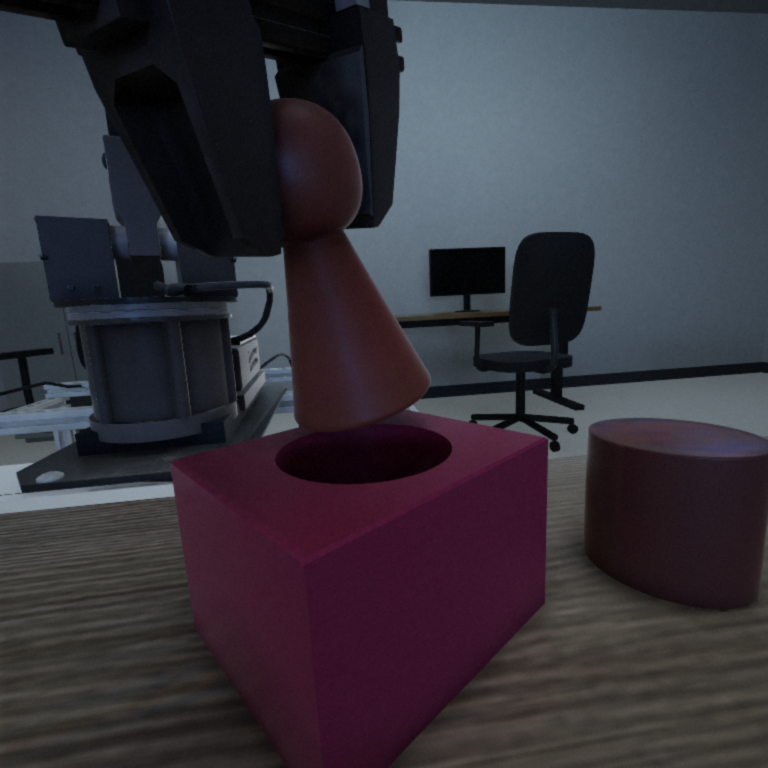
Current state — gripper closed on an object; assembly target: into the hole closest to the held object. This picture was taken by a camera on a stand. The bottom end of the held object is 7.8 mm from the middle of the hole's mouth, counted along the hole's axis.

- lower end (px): [363, 397]
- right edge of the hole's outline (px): [450, 442]
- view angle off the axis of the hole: 71°
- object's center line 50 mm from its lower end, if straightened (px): [351, 208]

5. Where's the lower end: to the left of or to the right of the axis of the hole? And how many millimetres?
right, 0.6 mm
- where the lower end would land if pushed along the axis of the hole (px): [365, 424]

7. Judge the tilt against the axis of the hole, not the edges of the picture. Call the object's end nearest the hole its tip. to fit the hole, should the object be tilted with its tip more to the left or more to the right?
left
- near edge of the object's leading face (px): [368, 427]

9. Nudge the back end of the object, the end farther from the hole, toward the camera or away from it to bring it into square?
Away from it

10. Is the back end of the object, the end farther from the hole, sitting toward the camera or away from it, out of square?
Toward the camera
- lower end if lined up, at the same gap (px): [362, 415]

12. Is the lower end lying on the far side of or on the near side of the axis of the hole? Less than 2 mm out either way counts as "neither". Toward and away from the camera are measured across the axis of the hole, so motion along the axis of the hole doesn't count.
far side

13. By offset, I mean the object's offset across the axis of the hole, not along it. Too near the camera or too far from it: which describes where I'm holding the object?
Too far from it.
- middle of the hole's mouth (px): [364, 448]
